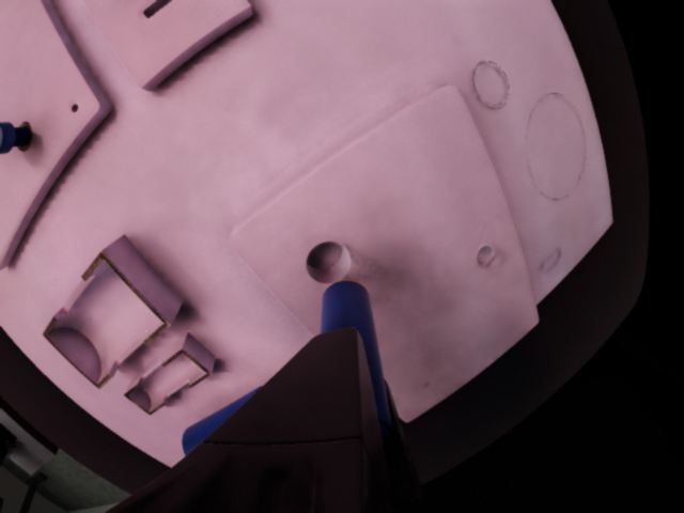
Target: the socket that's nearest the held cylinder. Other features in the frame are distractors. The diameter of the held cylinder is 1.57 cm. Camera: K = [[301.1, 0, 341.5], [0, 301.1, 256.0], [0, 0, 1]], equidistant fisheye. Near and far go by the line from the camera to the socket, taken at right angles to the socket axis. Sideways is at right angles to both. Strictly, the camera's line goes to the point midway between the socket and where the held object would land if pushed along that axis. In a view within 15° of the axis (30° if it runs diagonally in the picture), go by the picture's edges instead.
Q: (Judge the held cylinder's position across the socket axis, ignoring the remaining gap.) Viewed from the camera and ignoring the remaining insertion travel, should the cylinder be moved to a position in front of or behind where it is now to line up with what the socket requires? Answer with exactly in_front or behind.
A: in_front
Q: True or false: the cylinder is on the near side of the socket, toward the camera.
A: False
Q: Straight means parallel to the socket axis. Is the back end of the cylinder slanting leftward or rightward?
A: It slants leftward.
